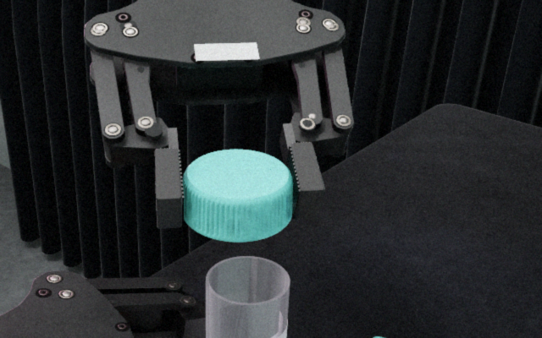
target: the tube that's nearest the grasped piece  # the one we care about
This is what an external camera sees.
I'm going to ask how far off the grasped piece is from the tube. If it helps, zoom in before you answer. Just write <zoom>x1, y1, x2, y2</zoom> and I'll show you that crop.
<zoom>100, 78, 360, 338</zoom>
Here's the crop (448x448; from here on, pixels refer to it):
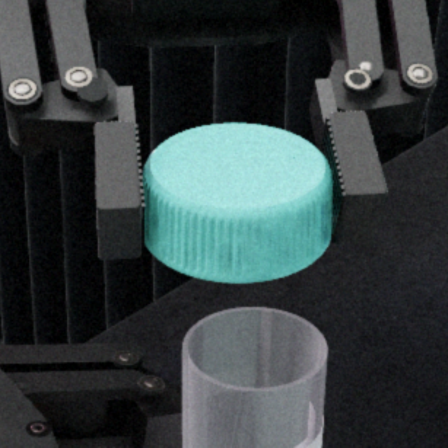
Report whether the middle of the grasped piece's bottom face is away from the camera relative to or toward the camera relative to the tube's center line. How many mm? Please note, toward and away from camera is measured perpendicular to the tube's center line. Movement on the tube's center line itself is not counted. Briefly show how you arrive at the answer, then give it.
Bottom at [236, 229], tube at [255, 346]
Gap along the axis ≈ 27.1 mm
Pushed straight on, it lands at [234, 352]
Its miss has a component of 6.5 px toward the camera
Scale that way ≈ 3.07 px/mm
Offset = 6.5 / 3.07 = 2.1 mm
Answer: toward, 2.1 mm
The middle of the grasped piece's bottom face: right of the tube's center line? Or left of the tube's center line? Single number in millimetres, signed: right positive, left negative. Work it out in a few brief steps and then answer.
Bottom at [236, 229], tube at [255, 346]
Gap along the axis ≈ 27.1 mm
Pushed straight on, it lands at [234, 352]
Its miss has a component of 20.6 px left
Scale that way ≈ 5.22 px/mm
Offset = 20.6 / 5.22 = 3.9 mm
Answer: -3.9
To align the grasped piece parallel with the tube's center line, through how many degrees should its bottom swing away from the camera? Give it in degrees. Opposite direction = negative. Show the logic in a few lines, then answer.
If it were straight, the grasped piece would be seen about 60° from end-on
It's seen about 57° from end-on
Its rear end leans 60 - 57 = 3° toward the camera, so its bottom points away from the camera
Answer: -3
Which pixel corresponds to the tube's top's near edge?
[254, 391]
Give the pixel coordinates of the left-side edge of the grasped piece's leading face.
[141, 227]
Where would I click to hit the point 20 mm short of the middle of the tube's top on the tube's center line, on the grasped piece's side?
[257, 257]
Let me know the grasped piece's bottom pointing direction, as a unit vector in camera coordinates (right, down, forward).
[-0.04, 0.87, 0.48]
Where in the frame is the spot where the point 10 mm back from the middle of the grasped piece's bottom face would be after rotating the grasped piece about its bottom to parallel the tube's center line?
[237, 180]
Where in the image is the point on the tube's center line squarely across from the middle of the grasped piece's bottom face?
[258, 224]
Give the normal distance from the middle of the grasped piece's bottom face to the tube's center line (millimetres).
4.5 mm
